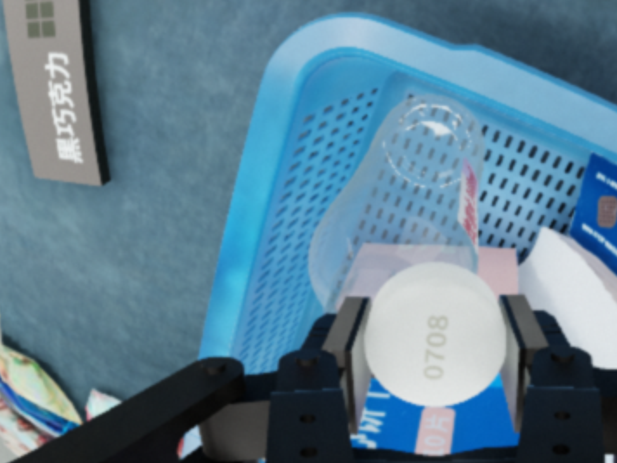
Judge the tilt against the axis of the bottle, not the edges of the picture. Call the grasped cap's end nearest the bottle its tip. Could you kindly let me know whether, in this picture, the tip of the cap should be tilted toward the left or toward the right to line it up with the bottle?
The tip should be tilted toward the right.
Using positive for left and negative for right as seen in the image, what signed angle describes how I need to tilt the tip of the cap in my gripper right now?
-3.1°
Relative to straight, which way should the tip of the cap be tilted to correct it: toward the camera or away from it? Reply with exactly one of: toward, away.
toward
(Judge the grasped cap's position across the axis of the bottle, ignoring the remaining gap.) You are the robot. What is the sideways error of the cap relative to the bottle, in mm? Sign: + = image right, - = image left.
+17.0 mm
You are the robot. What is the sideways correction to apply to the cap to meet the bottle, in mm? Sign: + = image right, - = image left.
-17.0 mm
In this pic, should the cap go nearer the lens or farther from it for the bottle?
Farther
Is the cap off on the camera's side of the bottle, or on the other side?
the camera's side
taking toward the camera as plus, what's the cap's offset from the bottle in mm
+12.9 mm
